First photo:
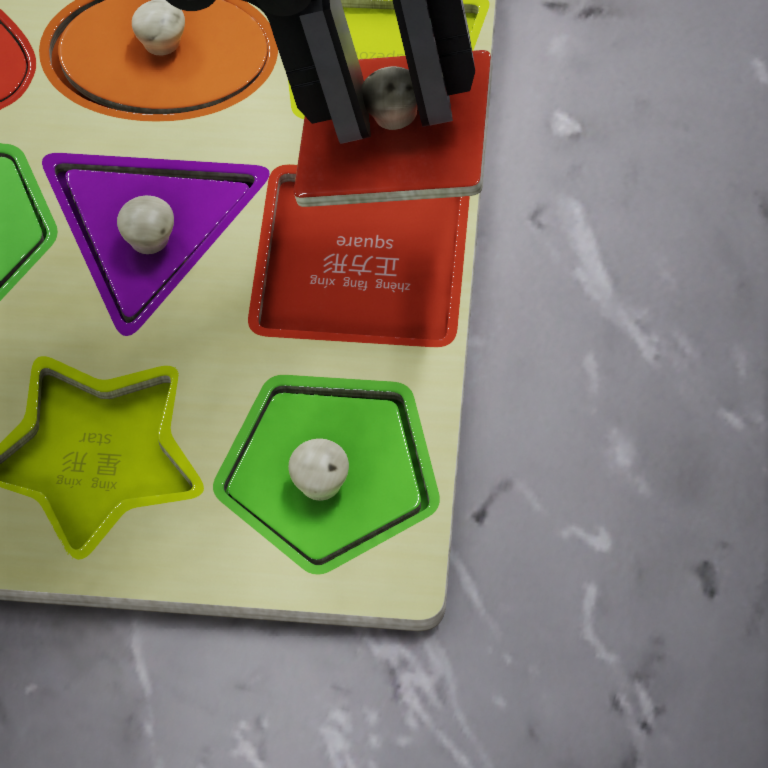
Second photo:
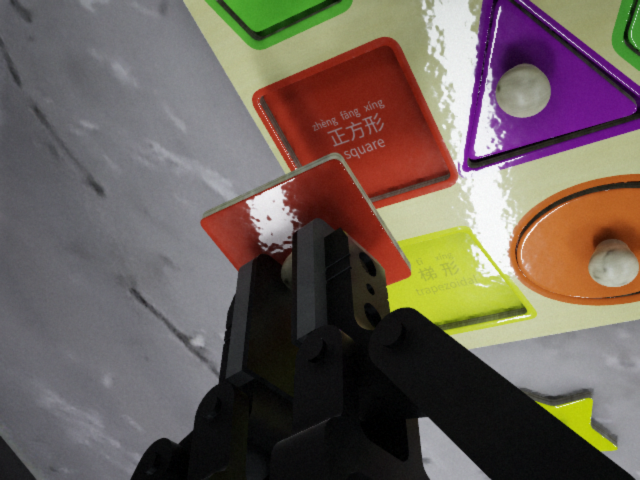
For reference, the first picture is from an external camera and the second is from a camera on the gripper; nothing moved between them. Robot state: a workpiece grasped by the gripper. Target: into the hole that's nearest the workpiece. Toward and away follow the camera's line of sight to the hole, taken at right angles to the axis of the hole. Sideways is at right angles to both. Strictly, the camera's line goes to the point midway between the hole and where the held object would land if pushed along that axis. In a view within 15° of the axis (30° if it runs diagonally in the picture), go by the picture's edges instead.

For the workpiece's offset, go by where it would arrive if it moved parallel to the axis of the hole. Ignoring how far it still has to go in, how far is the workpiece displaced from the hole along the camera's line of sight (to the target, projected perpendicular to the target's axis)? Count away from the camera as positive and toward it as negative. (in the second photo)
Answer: +12.3 mm
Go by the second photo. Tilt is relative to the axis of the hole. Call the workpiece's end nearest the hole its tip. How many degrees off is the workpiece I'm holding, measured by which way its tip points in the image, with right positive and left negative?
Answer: -12°
